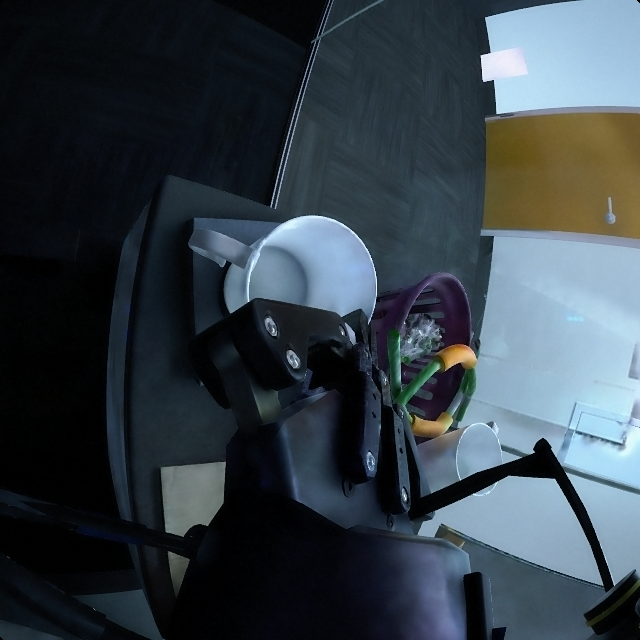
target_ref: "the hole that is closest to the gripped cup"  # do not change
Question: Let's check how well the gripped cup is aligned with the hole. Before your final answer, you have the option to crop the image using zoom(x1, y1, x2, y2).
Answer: zoom(190, 200, 400, 410)
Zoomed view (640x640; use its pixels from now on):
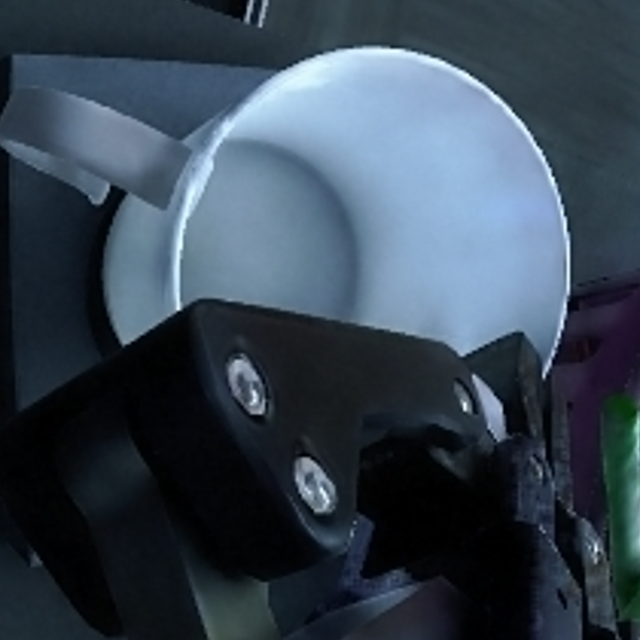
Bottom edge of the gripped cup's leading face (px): (211, 403)
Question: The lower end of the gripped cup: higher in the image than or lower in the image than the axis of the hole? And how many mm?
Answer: 3.5 mm higher
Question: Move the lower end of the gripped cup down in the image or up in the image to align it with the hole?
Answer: Down
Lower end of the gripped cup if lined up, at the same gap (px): (228, 285)
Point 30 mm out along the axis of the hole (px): (273, 293)
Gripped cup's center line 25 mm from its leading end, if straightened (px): (288, 280)
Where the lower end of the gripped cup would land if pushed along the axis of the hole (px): (212, 268)
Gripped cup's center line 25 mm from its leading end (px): (268, 271)
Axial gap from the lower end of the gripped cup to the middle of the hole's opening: 9.6 mm
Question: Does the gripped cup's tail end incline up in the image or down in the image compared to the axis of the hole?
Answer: Up
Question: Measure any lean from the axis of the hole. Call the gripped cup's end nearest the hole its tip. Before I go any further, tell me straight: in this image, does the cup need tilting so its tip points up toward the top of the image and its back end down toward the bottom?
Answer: Yes
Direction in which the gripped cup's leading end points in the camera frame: [-0.48, -0.10, 0.87]
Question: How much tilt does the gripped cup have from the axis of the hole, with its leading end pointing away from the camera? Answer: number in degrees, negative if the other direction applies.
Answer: 12
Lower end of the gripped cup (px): (231, 271)
